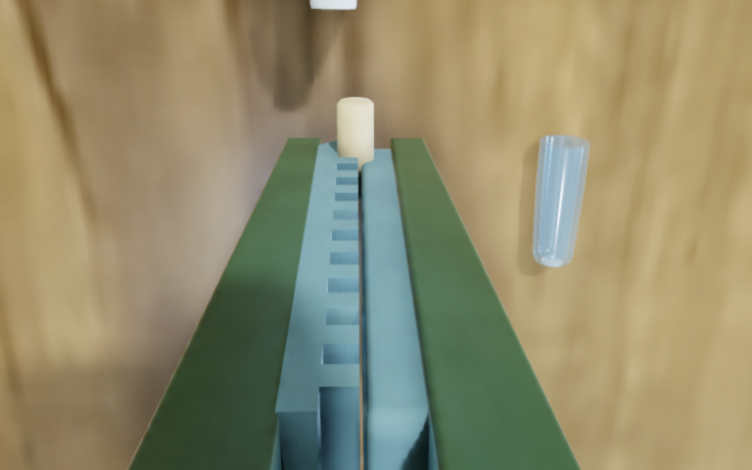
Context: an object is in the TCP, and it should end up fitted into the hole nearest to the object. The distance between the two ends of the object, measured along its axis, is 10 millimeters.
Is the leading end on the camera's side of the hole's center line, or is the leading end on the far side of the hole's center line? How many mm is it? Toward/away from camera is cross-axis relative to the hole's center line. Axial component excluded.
Hard to tell from this view: somewhere between 5.0 mm to the camera's side and 9.0 mm to the far side. I'd look again from closer, or from another side.
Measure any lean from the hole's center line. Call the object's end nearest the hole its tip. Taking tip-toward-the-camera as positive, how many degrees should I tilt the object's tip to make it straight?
-6.1 degrees
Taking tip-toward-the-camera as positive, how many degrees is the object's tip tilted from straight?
6.1 degrees
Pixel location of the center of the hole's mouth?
(333, 8)
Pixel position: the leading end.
(355, 100)
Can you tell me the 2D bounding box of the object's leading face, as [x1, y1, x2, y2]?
[336, 96, 373, 105]
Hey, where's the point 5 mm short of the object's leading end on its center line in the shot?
(355, 151)
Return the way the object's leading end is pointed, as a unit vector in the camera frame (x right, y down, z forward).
[0.00, -0.91, -0.41]
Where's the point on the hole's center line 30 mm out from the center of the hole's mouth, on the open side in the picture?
(336, 305)
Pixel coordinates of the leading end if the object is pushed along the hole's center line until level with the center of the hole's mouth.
(355, 8)
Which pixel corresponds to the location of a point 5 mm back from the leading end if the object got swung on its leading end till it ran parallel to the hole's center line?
(355, 152)
